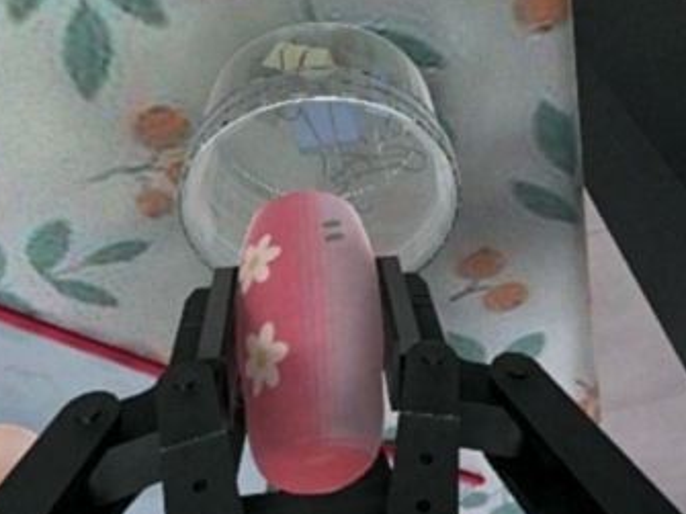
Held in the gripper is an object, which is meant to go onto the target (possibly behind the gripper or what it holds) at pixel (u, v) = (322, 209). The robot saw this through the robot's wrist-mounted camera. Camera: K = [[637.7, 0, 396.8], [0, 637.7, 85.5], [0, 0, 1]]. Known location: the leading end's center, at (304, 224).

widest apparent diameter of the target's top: 284 px
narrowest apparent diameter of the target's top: 215 px
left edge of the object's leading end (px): (249, 228)
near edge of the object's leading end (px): (305, 189)
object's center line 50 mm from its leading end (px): (314, 385)
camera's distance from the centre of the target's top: 22.0 cm
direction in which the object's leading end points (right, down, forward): [-0.16, -0.66, 0.74]
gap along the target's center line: 13.1 mm
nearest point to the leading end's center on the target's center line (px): (322, 237)
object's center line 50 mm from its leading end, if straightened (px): (300, 366)
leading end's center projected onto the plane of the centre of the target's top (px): (305, 197)
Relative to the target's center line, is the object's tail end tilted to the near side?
no
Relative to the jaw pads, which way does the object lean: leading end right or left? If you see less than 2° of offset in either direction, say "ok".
ok
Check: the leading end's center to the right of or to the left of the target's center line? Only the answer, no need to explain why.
left
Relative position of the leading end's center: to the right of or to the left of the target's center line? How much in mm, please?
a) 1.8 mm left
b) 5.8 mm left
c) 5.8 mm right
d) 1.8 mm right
b
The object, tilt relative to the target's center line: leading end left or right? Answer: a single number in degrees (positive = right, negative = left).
-4
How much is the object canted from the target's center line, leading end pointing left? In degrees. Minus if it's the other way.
4
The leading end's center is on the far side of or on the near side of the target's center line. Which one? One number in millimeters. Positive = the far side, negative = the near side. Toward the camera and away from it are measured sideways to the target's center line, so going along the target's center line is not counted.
-5.6
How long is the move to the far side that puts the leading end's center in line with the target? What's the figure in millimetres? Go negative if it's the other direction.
5.6
